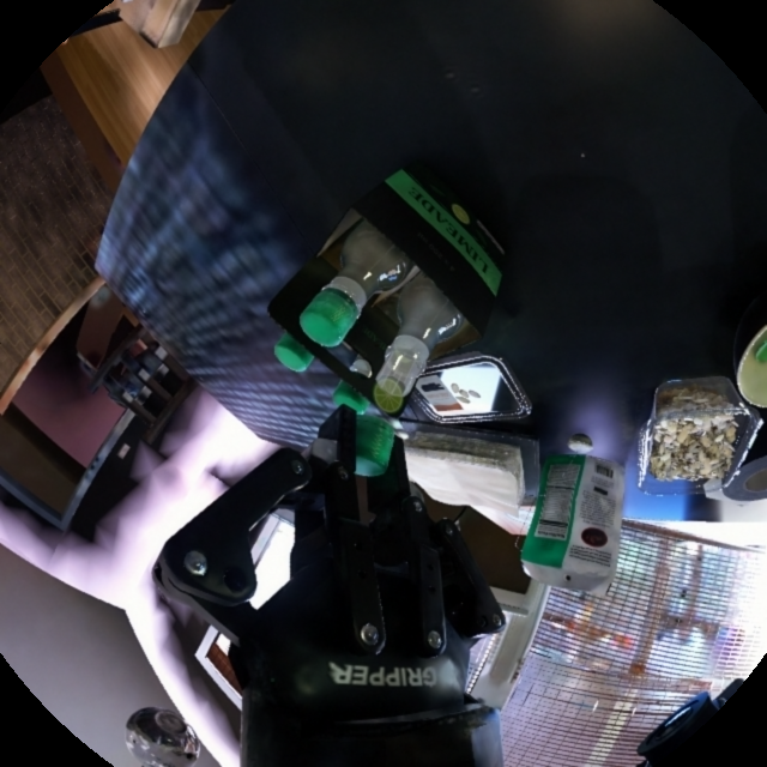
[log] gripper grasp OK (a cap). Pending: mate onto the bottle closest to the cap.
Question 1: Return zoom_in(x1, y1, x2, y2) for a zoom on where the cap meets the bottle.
zoom_in(260, 320, 470, 530)
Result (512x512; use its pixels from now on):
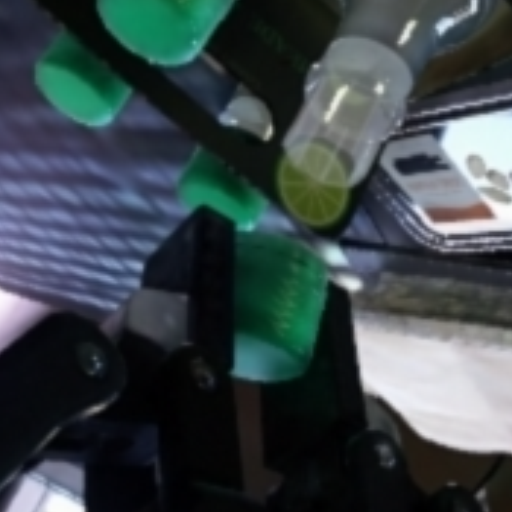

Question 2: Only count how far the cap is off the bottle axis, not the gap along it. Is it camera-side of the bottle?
Yes.

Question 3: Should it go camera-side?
No.

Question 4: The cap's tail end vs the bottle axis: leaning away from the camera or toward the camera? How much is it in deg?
toward, 7°

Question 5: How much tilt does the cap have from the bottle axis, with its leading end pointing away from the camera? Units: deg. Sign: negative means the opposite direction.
7

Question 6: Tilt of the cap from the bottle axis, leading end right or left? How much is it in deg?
left, 11°

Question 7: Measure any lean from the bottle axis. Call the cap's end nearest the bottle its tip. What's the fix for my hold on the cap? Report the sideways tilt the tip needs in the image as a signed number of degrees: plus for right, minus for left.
11°

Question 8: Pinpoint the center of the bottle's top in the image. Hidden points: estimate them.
(323, 160)

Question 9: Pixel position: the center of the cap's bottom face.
(266, 263)

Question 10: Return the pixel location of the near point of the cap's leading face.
(279, 234)

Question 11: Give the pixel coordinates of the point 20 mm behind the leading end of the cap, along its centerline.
(242, 353)

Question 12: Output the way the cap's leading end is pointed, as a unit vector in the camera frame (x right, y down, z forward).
[0.20, -0.78, 0.59]

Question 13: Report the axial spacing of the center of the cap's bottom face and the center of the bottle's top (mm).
33 mm

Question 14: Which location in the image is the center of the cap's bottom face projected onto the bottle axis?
(261, 280)

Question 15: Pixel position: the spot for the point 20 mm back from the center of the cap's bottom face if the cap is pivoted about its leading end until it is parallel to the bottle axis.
(221, 349)

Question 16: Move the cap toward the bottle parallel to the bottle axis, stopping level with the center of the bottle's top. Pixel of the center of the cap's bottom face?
(331, 138)
